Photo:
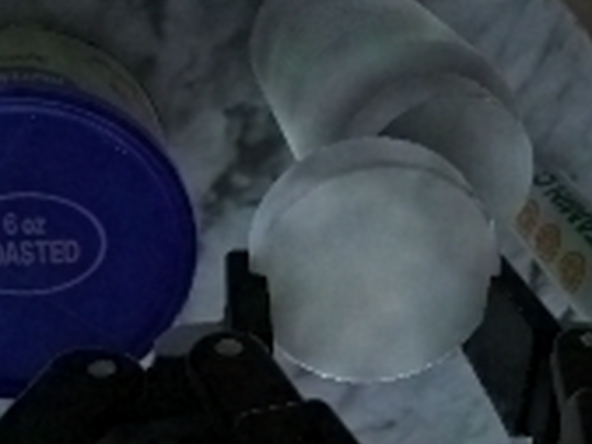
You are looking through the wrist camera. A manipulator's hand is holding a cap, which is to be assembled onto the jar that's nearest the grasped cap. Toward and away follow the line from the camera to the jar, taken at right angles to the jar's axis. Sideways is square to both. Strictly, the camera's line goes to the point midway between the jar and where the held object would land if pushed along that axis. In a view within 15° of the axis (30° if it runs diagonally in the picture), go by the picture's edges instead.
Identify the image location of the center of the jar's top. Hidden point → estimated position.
(446, 186)
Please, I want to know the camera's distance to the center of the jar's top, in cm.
17.3 cm
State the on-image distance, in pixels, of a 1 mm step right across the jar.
4.8
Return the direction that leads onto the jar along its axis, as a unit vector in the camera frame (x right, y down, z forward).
[-0.16, -0.52, 0.84]
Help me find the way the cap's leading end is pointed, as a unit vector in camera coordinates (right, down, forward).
[-0.03, -0.43, 0.90]
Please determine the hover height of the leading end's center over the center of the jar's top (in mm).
8 mm
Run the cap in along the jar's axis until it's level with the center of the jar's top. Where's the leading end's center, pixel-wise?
(357, 228)
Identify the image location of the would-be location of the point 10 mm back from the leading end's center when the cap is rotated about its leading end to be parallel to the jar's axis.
(382, 275)
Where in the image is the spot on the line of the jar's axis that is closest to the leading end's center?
(459, 203)
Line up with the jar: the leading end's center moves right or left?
right
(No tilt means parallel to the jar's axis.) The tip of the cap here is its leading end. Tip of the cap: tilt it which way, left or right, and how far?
3° to the left
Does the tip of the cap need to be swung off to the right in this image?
No.
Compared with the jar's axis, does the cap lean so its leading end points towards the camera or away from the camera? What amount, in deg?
away, 9°
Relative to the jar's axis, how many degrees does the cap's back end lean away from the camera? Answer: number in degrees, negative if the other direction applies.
-9
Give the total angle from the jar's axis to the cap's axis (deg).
9°
